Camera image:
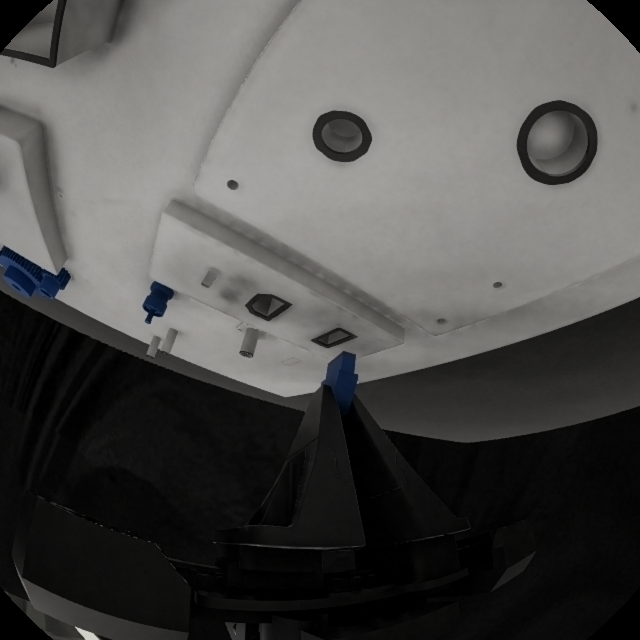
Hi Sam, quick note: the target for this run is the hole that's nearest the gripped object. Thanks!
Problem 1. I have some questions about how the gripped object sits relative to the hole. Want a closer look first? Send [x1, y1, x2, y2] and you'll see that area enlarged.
[290, 330, 410, 450]
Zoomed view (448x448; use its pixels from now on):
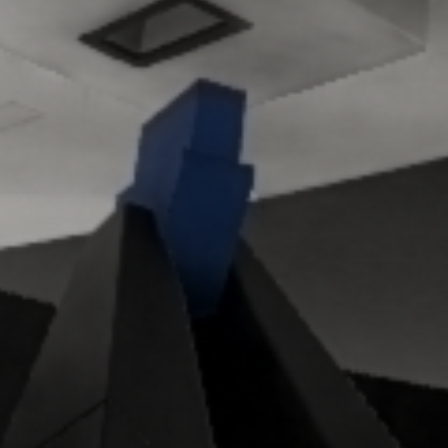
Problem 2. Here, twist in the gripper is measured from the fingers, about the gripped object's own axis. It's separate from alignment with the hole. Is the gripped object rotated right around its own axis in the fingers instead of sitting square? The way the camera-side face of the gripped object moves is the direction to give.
no
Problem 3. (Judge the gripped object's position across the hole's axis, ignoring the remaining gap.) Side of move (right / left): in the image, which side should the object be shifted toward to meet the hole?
Left
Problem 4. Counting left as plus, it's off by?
-5.5 mm
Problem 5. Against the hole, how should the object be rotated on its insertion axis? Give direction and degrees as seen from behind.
Clockwise 15°
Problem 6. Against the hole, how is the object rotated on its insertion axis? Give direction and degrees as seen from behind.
Anticlockwise 15°
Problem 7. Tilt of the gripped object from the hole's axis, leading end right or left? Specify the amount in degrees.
left, 1°
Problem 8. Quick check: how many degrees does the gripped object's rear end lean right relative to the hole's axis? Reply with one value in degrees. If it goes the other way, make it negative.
+1
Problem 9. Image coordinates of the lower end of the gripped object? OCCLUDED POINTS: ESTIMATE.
(191, 109)
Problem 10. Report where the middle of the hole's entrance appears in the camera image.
(160, 32)
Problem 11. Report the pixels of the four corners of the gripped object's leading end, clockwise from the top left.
(141, 125), (199, 77), (247, 91), (185, 137)
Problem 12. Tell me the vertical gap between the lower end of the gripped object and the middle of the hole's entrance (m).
0.0100 m
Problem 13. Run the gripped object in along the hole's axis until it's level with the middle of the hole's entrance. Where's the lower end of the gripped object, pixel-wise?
(202, 39)
